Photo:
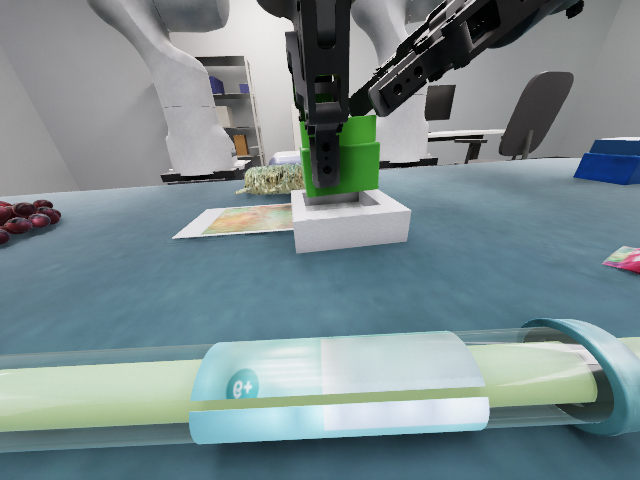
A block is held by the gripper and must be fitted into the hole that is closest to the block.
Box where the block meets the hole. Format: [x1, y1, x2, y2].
[250, 120, 410, 280]
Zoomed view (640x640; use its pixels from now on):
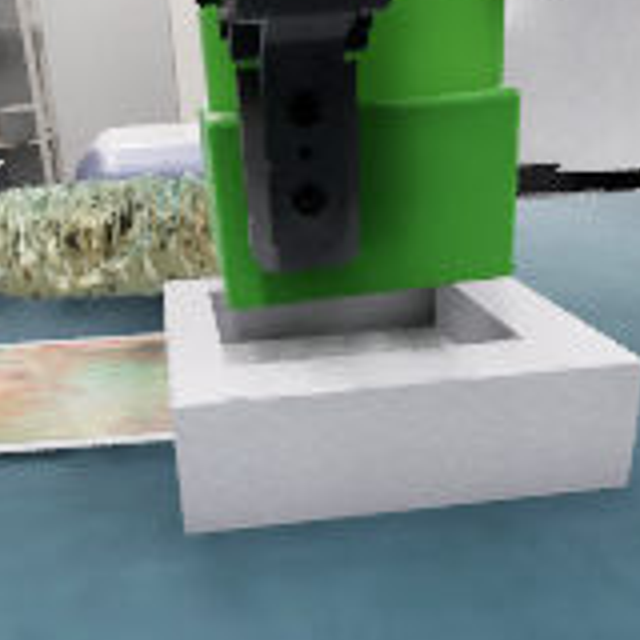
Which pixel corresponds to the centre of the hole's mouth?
(347, 312)
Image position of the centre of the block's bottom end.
(346, 258)
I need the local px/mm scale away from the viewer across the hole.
1.1
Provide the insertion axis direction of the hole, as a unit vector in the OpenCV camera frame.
[0.05, 0.89, 0.45]
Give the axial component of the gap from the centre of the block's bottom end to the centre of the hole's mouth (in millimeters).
12 mm
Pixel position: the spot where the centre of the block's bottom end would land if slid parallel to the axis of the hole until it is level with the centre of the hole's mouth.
(346, 307)
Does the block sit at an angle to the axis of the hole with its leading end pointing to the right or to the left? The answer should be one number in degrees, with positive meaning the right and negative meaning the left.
2
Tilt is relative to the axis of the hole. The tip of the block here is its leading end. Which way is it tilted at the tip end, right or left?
right
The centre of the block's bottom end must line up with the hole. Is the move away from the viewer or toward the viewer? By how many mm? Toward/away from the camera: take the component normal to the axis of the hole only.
Unclear from this view: probably between 9 mm toward and 6 mm away. A closer look or another angle would help.
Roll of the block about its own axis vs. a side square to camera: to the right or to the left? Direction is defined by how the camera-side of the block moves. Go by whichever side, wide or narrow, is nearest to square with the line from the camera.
Right
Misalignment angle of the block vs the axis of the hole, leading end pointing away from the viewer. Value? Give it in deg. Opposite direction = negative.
2
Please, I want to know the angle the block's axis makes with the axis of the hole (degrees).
3 degrees
